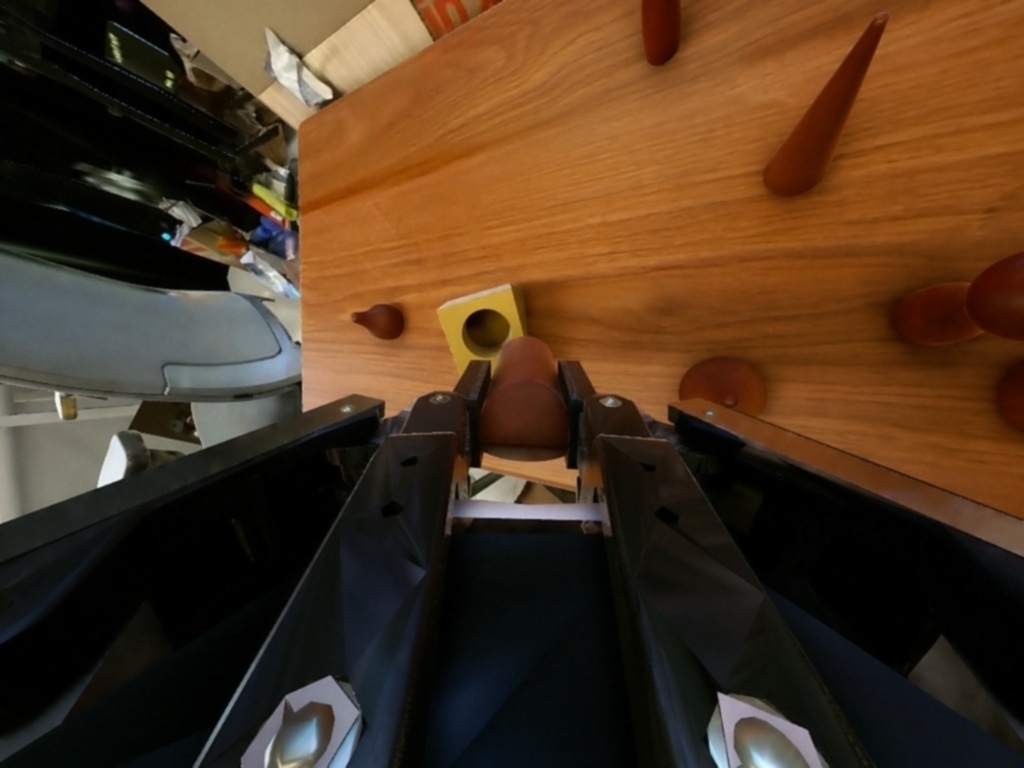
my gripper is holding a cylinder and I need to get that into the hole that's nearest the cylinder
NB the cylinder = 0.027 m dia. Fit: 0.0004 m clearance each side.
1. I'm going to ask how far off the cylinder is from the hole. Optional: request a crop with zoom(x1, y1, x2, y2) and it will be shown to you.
zoom(350, 260, 600, 510)
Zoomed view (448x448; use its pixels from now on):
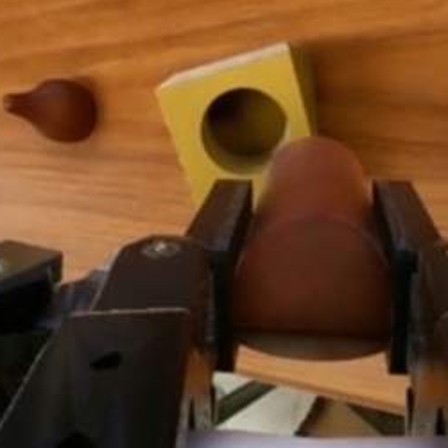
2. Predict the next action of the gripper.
Tilt the cylinder's tail end 5 degrees right, pivoting on its leading end. Shift the cylinder 19.7 mm left and 8.7 mm up in the image. Then push it straight in.
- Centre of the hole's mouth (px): [245, 132]
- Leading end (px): [314, 184]
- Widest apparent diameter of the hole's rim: 90 px
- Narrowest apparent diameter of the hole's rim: 87 px
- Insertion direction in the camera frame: [-0.04, -0.36, 0.93]
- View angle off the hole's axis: 12 degrees
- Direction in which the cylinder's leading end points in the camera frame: [0.05, -0.35, 0.94]
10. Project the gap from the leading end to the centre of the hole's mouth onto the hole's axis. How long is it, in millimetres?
Can't tell exactly when looking along the axis: about 17 to 36 mm. A look from the side would help.
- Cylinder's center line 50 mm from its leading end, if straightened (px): [335, 262]
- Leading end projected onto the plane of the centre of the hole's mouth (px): [307, 159]
